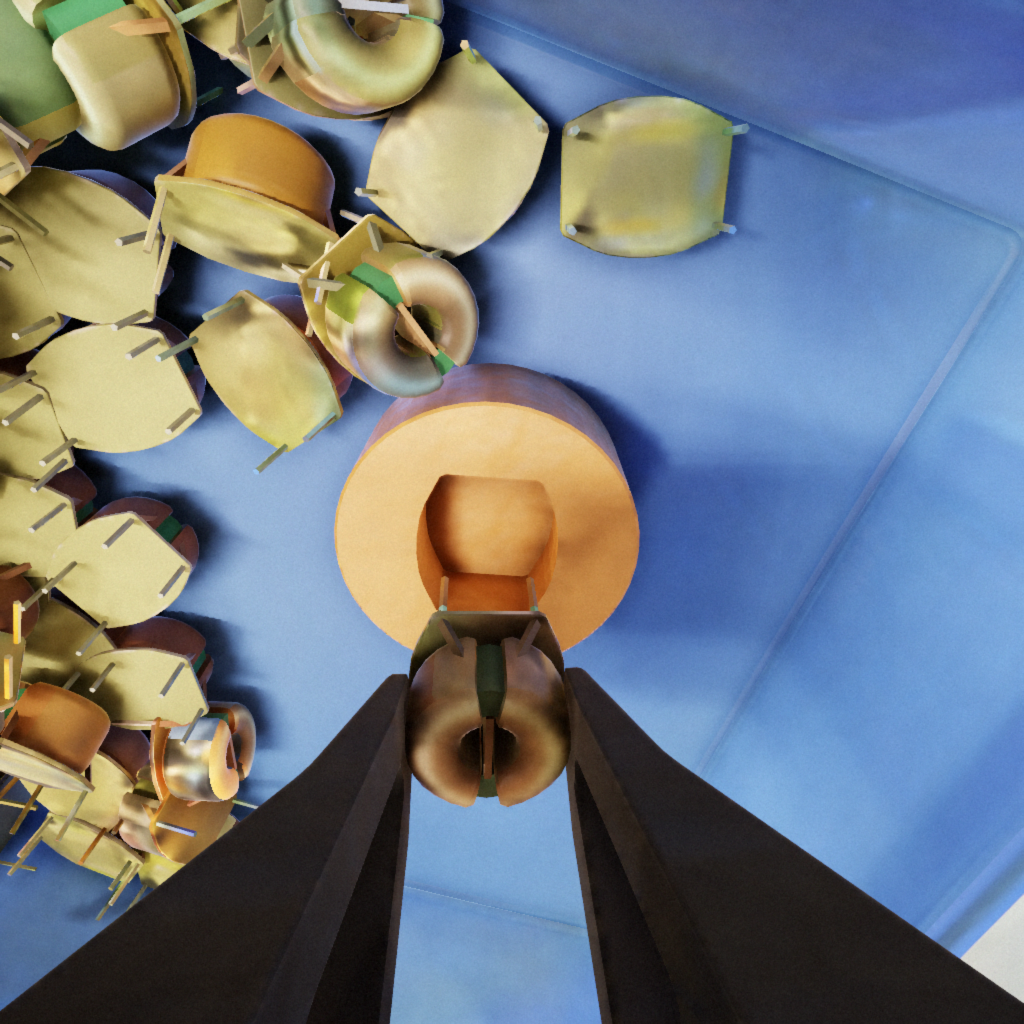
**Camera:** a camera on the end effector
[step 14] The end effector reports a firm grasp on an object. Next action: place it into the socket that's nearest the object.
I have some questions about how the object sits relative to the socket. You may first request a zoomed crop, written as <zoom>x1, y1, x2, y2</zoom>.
<zoom>260, 370, 780, 890</zoom>
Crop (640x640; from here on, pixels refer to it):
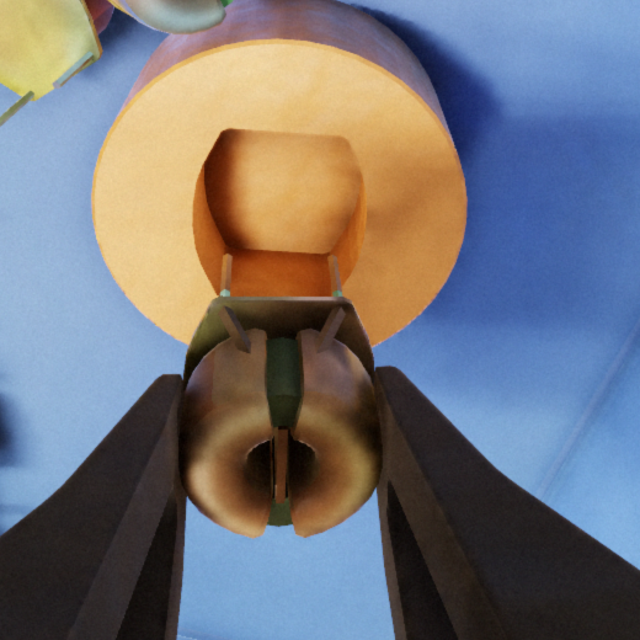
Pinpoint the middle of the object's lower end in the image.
x=277, y=333
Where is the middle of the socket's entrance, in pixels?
x=279, y=221
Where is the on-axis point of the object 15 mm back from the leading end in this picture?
x=279, y=399
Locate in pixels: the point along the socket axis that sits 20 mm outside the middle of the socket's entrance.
x=274, y=285
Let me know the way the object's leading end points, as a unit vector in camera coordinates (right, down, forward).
[-0.05, -0.44, 0.90]
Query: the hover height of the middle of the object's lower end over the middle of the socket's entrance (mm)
22.0
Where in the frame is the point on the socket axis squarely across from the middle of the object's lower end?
x=274, y=293
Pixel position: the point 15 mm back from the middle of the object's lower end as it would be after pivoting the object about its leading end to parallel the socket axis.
x=273, y=399
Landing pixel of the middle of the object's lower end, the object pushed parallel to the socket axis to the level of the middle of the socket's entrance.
x=282, y=258
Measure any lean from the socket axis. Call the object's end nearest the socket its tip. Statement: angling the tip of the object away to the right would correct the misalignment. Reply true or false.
true
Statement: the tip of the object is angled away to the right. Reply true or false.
false
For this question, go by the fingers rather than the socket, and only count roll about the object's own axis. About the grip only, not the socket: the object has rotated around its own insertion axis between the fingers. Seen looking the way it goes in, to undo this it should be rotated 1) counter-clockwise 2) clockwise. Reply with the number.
1
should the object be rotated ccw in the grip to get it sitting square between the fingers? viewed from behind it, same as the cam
yes
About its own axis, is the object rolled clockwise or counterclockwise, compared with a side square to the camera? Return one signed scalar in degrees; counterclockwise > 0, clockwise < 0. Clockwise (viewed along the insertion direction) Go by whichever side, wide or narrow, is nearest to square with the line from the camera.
-3
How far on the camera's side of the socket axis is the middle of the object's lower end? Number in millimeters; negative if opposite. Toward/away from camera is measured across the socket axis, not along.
-7.6
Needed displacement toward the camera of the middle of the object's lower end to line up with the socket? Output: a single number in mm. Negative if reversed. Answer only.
+7.6
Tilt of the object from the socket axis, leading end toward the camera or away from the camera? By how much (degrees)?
1° away
